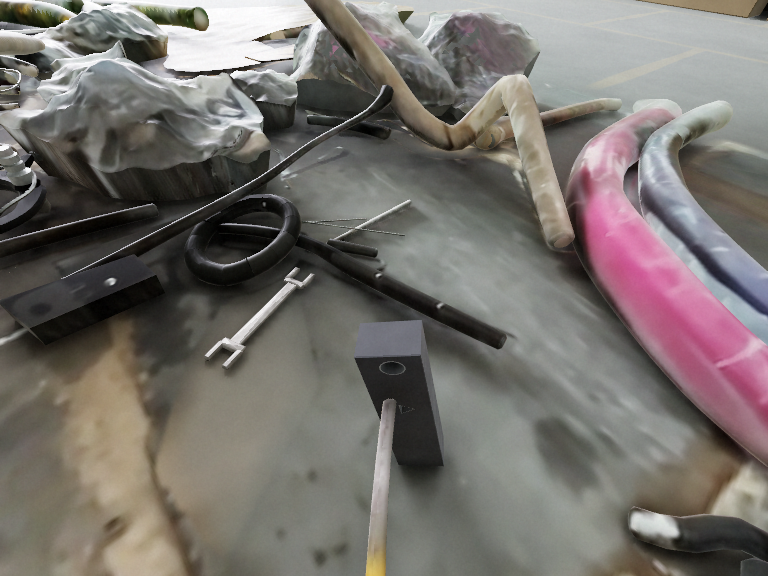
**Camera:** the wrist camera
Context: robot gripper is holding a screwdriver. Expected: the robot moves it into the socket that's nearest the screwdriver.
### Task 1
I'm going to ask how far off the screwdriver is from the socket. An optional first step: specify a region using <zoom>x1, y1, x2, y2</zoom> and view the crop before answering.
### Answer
<zoom>330, 350, 470, 490</zoom>
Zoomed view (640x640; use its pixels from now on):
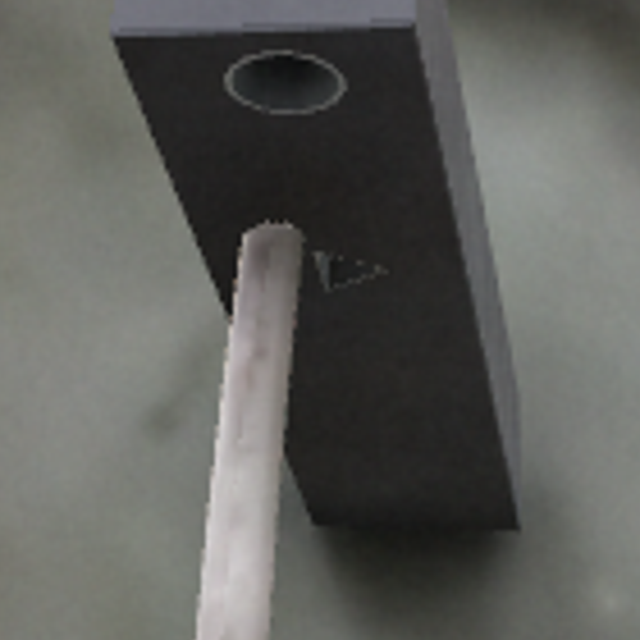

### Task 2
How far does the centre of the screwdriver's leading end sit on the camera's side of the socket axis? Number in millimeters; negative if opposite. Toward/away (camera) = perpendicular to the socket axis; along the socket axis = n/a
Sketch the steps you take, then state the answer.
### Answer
Leading end at [274, 228], socket at [284, 83]
Gap along the axis ≈ 7.5 mm
Pushed straight in, it lands at [281, 147]
Its miss has a component of 64.2 px away from the camera
Scale that way ≈ 6.67 px/mm
Offset = 64.2 / 6.67 = 9.6 mm
Answer: -9.6

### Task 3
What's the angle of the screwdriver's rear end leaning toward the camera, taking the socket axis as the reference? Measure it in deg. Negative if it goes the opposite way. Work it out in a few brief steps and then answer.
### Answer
If it were straight, the screwdriver would be seen about 61° from end-on
It's seen about 64° from end-on
Its rear end leans 64 - 61 = 3° away from the camera, so its leading end points toward the camera
Answer: -3
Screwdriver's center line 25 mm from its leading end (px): [243, 553]
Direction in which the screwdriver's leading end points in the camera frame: [0.10, -0.73, 0.68]
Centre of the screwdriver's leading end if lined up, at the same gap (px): [277, 165]
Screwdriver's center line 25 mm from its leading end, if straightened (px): [244, 547]
